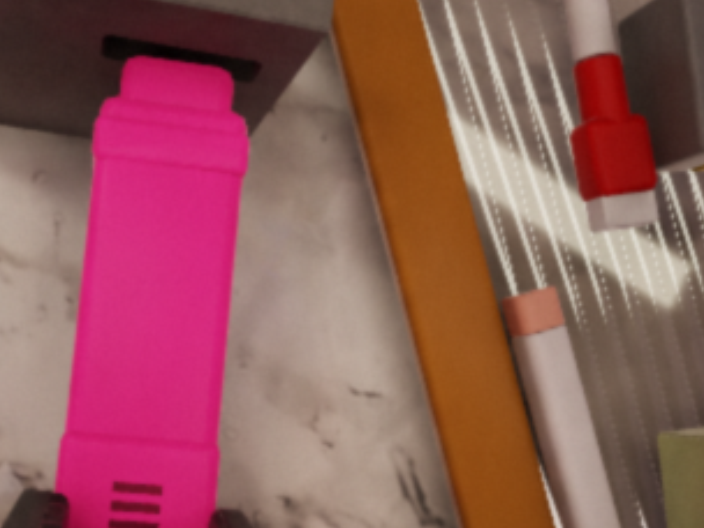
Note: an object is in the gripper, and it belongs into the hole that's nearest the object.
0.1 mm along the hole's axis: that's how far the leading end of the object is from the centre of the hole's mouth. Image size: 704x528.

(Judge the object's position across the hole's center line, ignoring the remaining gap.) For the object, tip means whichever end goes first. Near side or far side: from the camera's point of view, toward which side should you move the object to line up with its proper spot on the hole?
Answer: Near side
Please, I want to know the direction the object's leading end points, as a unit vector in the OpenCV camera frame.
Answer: [0.09, -0.99, 0.10]
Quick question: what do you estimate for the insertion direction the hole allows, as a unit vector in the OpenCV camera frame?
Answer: [0.10, -0.99, 0.08]
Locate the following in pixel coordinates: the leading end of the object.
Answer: (179, 63)
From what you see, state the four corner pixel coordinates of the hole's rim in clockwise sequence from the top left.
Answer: (102, 33), (264, 62), (251, 83), (100, 57)
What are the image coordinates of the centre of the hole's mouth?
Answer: (181, 59)
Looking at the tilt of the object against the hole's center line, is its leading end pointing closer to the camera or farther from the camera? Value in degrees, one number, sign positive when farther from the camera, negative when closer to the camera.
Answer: 1.0
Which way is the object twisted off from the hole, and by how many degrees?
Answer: Counterclockwise, 3.9°
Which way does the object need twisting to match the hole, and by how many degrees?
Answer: Clockwise, 3.9°
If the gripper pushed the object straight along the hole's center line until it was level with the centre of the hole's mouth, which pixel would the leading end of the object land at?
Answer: (179, 63)
